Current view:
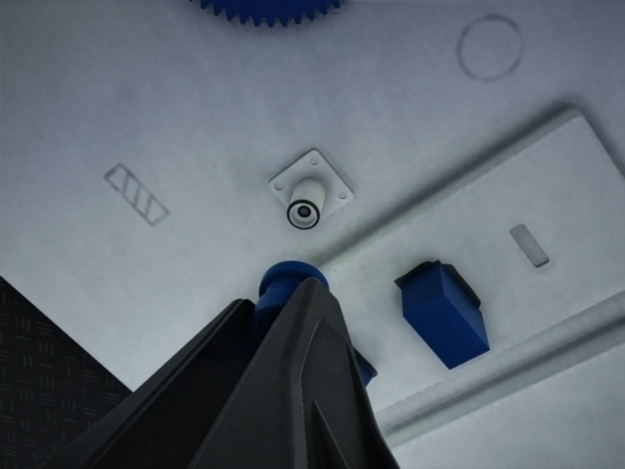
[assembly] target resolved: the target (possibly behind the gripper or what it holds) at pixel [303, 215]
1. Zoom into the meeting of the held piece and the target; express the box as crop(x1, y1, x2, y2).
crop(210, 150, 410, 350)
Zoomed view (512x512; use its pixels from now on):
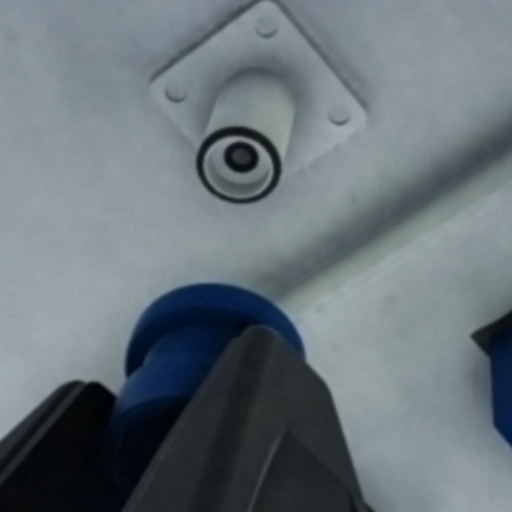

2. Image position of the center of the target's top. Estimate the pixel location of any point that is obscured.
(238, 167)

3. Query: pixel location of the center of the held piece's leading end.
(218, 355)

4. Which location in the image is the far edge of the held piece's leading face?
(198, 424)

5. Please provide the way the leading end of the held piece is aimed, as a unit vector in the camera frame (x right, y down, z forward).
[0.13, -0.49, 0.86]

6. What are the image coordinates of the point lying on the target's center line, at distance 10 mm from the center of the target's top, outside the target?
(223, 217)

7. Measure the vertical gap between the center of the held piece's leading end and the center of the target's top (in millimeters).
29 mm

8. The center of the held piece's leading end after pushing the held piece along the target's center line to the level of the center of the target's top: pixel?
(262, 188)

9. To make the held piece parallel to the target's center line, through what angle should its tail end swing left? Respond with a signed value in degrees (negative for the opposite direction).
0

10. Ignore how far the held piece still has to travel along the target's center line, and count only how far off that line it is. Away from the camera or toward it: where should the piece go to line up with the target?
Toward it
